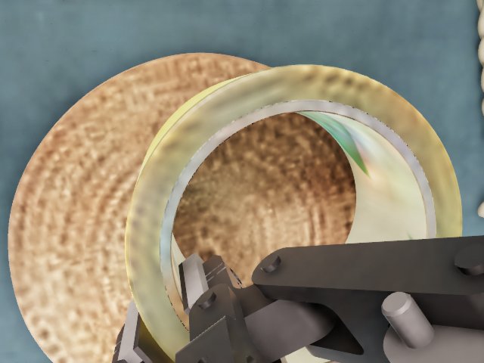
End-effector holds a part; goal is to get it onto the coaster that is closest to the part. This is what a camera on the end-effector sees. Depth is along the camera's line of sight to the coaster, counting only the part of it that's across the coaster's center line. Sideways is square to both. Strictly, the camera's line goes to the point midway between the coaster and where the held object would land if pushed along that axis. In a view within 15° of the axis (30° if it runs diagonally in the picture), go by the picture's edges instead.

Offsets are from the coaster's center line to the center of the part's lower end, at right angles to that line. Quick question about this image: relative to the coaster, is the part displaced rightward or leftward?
It's displaced rightward.
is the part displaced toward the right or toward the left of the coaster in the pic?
toward the right
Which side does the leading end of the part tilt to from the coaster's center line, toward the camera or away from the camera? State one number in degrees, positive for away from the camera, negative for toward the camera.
-2
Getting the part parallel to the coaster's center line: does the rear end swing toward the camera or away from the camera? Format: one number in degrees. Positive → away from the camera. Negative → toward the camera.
-2
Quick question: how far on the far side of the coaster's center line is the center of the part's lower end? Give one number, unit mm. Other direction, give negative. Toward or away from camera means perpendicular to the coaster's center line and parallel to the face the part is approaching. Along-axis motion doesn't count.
-7.4
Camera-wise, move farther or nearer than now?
Farther
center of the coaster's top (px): (215, 253)
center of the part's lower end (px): (265, 205)
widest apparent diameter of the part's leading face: 254 px
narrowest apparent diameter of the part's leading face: 242 px
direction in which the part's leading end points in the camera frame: [-0.17, -0.18, 0.97]
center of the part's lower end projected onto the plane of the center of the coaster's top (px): (264, 204)
